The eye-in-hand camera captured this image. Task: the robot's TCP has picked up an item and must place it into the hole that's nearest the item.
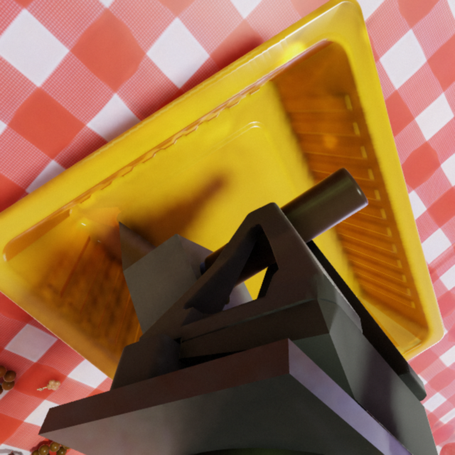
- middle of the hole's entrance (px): (215, 282)
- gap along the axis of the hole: 3.2 mm
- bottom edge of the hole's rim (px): (228, 303)
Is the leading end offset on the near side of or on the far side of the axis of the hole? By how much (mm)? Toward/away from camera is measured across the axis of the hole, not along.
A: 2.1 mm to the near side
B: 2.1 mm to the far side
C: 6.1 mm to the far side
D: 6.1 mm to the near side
A
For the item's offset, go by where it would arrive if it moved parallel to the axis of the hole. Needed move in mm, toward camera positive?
-2.1 mm
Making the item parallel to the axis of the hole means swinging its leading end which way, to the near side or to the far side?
near side
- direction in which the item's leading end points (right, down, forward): [-0.80, 0.54, 0.27]
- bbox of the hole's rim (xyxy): [199, 262, 229, 304]
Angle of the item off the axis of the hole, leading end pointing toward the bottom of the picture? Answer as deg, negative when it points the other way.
-1
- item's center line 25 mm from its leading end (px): (259, 246)
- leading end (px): (215, 274)
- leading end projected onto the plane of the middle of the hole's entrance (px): (210, 278)
